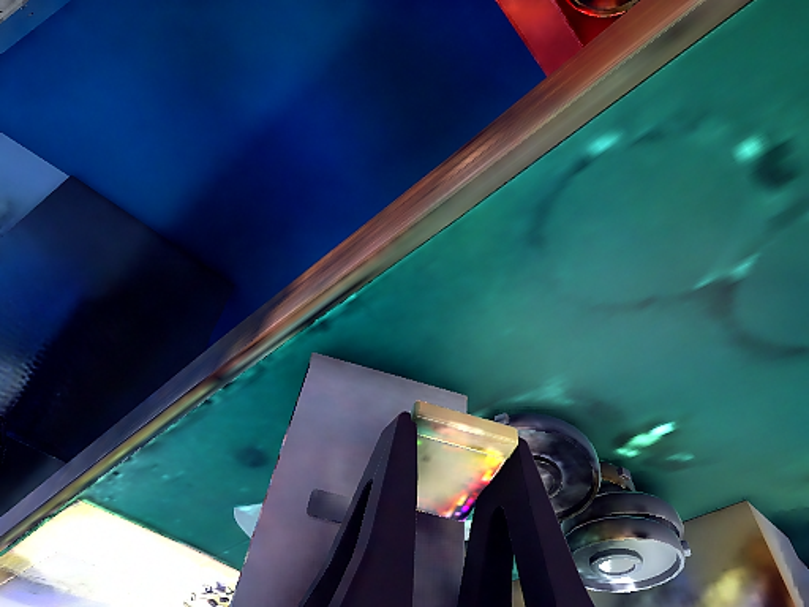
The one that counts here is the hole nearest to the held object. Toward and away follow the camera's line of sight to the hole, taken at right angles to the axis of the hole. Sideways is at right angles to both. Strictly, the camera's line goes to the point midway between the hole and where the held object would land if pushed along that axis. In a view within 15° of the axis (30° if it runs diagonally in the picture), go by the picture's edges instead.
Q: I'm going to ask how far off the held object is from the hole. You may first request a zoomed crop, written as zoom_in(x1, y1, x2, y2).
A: zoom_in(260, 227, 640, 607)
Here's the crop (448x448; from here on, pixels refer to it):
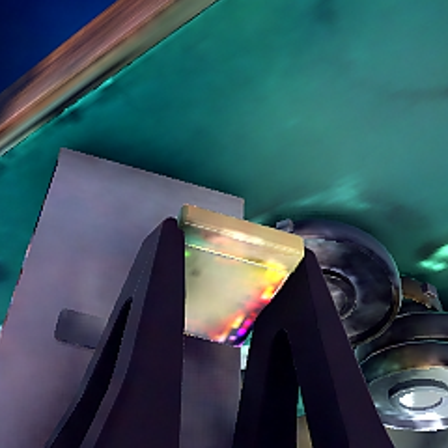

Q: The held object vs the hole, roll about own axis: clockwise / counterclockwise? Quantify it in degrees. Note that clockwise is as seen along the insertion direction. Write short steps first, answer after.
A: Across its leading end, its midline runs from (134, 312) to (240, 340)
Matched to the hole, that would run from (134, 312) to (240, 340)
So it's rolled about 0°
=> 0 degrees

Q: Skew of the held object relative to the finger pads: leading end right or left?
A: Right

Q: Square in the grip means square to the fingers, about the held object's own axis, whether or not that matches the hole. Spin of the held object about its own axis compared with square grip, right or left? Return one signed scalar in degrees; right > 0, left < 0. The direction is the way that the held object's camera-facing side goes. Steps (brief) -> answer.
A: Across its leading end, its midline runs from (134, 312) to (240, 340)
Square in the fingers, that would run from (133, 316) to (240, 337)
So it's rolled about 4° left
=> -4

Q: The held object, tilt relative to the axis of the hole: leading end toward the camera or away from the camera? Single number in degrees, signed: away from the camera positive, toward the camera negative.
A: -3

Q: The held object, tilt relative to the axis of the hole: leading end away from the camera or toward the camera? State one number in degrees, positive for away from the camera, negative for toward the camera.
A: -3
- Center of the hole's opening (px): (116, 337)
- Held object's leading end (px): (188, 326)
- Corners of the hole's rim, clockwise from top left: (60, 307), (176, 336), (172, 369), (52, 339)
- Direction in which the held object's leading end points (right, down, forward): [-0.29, 0.76, 0.58]
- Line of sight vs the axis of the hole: 30 degrees
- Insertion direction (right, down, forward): [-0.29, 0.72, 0.63]
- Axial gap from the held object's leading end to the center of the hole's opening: 11.6 mm
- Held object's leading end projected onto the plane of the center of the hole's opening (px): (172, 352)
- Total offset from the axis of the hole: 13.1 mm
